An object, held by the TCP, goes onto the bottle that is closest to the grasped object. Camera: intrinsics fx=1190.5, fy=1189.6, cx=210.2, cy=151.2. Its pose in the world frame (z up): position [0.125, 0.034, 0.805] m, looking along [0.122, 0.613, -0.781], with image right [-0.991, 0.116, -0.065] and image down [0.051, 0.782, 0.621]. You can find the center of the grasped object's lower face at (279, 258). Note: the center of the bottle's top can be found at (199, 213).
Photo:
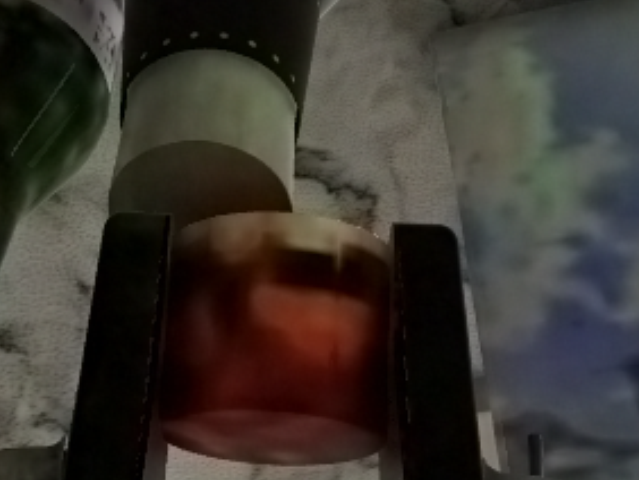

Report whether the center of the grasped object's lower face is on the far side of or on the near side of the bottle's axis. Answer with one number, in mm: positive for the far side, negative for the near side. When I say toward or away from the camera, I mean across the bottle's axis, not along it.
-1.3

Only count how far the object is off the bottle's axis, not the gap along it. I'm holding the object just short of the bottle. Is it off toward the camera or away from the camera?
It's off toward the camera.

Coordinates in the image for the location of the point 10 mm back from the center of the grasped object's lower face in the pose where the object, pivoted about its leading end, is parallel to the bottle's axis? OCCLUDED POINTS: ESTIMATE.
(277, 326)

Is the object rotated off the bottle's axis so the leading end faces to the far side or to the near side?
Near side

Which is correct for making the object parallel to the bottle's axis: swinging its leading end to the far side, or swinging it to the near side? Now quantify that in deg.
24° to the far side

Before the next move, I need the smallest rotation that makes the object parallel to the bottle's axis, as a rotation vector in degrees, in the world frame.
[24, -3, 0]

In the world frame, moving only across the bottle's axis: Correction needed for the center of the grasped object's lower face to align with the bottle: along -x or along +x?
+x

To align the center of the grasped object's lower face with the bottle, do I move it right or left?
Left

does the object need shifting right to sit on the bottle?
no

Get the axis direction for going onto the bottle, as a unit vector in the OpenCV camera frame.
[0.06, -0.62, 0.78]

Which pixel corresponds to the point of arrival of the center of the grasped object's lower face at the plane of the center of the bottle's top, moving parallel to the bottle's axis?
(280, 210)

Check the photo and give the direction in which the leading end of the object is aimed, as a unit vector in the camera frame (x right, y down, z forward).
[0.07, -0.89, 0.46]

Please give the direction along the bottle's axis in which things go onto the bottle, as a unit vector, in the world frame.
[0.00, 0.00, -1.00]

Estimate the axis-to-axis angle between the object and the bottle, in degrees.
24
